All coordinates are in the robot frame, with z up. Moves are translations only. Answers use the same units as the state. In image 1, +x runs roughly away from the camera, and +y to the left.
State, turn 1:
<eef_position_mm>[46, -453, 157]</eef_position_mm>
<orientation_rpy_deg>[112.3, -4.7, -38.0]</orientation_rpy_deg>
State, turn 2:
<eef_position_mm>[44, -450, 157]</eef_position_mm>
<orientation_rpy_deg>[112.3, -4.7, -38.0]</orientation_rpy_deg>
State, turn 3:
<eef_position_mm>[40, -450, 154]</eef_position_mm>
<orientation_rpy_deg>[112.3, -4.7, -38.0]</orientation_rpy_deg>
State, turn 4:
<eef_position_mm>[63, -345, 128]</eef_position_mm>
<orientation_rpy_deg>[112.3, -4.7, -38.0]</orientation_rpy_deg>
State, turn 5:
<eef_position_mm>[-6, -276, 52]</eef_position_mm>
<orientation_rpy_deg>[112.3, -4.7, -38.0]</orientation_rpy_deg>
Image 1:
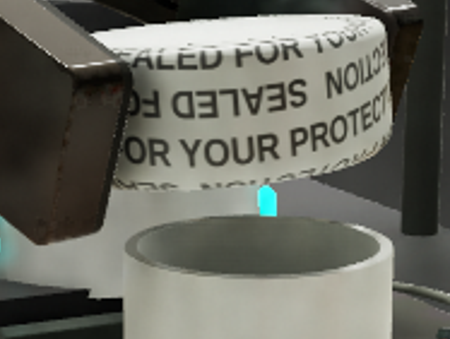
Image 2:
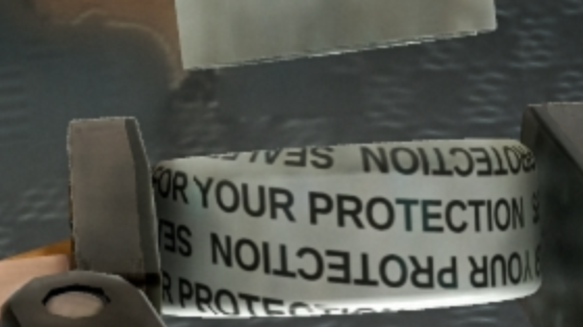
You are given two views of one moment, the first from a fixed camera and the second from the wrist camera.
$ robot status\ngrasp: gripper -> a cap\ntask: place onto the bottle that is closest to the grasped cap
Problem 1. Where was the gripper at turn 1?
[46, -453, 157]
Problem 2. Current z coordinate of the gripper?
52
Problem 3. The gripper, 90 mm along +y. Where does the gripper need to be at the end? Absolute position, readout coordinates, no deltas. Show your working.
Now at [-6, -276, 52]
Move by [0, 90, 0]
x: -6 + 0 = -6
y: -276 + 90 = -186
z: 52 + 0 = 52
Answer: [-6, -186, 52]
